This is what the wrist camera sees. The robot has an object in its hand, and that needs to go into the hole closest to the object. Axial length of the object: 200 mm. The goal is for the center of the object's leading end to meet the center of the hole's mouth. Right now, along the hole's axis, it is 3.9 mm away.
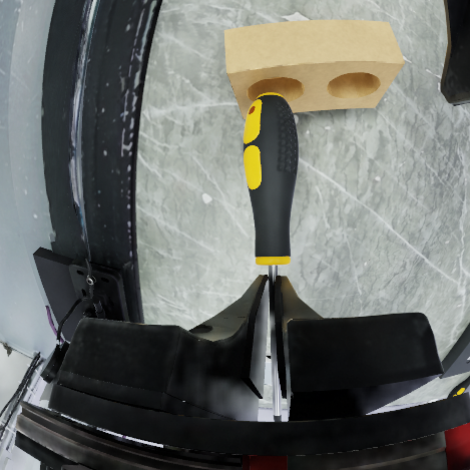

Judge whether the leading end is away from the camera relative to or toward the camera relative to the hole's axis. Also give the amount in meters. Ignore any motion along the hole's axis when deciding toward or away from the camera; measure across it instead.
Away, 0.0013 m

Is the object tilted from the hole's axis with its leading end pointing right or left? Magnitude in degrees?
Right, 6 degrees

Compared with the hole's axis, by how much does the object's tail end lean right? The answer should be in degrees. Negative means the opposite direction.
-6

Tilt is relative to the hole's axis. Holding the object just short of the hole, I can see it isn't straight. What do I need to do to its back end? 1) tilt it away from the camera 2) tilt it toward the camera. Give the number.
1

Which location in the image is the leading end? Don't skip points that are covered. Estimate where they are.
(270, 98)

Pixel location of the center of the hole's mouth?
(275, 91)

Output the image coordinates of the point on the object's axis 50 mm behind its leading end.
(271, 172)

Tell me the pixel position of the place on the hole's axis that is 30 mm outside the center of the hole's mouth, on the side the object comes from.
(282, 134)

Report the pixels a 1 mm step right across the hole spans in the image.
1.6

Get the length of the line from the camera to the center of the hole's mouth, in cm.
17.8 cm

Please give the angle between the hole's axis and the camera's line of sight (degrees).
59 degrees

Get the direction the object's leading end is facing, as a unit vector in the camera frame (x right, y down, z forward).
[-0.02, -1.00, 0.09]

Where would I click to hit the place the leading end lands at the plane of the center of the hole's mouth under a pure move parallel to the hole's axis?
(269, 93)

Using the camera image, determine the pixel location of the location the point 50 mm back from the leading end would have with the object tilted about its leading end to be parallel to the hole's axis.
(280, 174)
